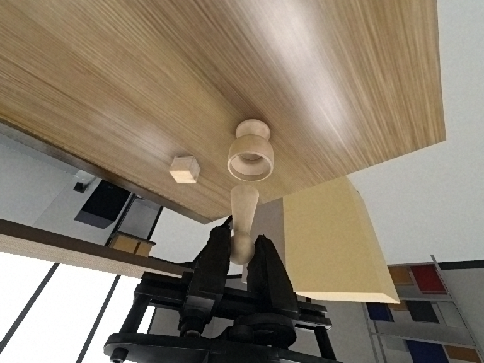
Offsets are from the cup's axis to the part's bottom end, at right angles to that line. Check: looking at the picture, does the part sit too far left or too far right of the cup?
Too far left
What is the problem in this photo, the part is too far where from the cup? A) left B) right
A
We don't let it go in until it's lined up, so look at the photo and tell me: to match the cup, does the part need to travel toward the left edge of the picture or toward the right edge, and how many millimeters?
Toward the right edge, 3 mm
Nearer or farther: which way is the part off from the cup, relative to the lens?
Nearer
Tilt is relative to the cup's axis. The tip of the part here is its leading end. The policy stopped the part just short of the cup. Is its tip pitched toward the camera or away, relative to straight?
Its tip is pitched away from the camera.
